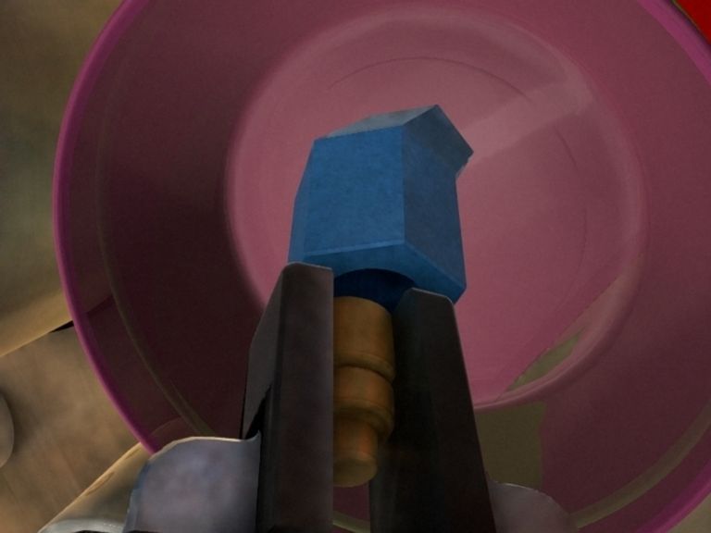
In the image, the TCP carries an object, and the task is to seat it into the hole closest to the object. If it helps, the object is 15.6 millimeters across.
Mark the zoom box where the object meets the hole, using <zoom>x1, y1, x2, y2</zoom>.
<zoom>180, 153, 560, 533</zoom>
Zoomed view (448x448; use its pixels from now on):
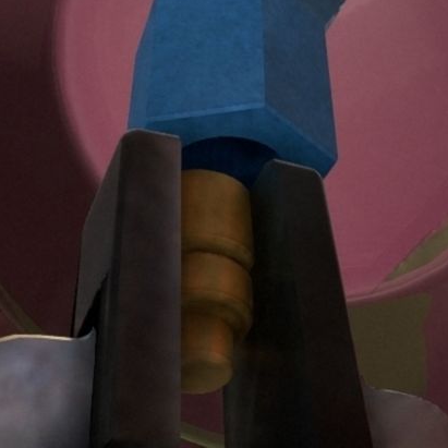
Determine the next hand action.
Tilt the object's rear end 7.9 degrees farther from the camera, pivoting on its leading end. Shift the object 3.9 mm right. Then push it straight in.
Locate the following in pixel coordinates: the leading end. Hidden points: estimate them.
[196, 208]
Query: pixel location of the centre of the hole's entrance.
[226, 175]
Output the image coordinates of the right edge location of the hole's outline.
[288, 176]
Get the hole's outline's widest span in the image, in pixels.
121 px
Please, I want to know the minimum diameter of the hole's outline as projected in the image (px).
72 px
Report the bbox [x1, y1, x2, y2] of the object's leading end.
[137, 166, 254, 245]
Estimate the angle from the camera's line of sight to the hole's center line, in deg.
54.0 degrees
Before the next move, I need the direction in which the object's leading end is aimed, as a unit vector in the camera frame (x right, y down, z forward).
[-0.01, -0.68, 0.73]
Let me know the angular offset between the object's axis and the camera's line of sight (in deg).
48.6 degrees
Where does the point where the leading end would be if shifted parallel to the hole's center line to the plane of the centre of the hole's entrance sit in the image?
[197, 174]
